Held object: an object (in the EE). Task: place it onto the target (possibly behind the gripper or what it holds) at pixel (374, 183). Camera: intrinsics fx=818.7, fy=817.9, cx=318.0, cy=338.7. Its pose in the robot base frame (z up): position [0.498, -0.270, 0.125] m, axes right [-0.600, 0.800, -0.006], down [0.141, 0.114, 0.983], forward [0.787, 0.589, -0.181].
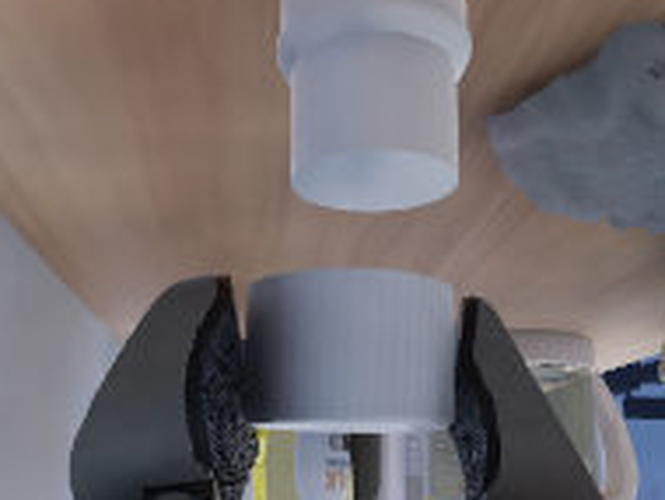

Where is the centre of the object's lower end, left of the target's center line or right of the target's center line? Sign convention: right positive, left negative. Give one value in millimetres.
-5

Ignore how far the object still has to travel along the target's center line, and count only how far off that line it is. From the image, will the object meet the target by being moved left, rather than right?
No

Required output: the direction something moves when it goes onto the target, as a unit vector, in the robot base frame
[0.00, 0.00, -1.00]

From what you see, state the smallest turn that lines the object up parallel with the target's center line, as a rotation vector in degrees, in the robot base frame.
[0, -1, 0]

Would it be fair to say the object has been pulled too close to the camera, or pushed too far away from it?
pulled

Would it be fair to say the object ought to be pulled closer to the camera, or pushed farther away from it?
pushed
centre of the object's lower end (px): [349, 293]
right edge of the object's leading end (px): [452, 293]
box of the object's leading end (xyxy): [246, 268, 452, 312]
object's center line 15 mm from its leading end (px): [348, 376]
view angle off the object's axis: 78°
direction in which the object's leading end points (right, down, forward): [0.02, -0.99, 0.16]
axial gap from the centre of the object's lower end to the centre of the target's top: 23 mm
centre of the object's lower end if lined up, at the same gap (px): [374, 301]
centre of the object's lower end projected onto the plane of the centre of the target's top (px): [349, 170]
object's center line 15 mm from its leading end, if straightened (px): [349, 376]
